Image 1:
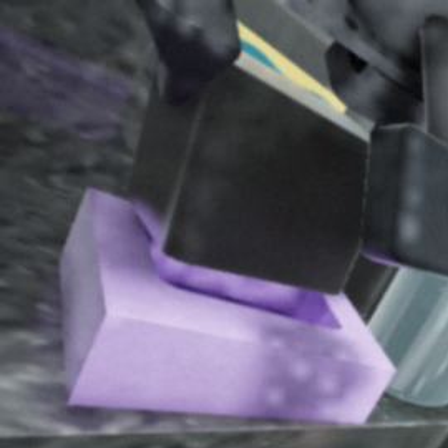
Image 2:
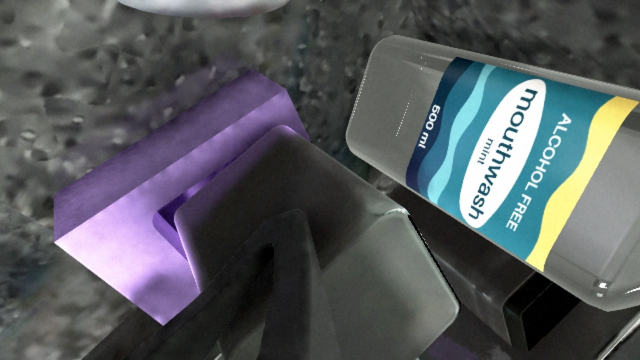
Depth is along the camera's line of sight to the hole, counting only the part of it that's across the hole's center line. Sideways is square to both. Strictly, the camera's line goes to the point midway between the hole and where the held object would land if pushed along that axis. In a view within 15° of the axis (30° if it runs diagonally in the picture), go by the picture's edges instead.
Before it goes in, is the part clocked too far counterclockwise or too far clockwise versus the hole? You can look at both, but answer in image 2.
counterclockwise
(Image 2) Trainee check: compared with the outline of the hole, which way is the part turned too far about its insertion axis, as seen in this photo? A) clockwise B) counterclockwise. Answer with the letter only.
B
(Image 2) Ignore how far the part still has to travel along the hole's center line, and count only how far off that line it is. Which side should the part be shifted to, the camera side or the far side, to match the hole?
The far side, 4 mm.
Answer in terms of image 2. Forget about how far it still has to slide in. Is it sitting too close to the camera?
Yes
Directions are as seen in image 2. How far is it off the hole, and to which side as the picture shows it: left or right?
12 mm to the right
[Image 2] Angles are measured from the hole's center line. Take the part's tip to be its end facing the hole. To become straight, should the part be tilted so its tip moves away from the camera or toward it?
It should be tilted so its tip moves toward the camera.
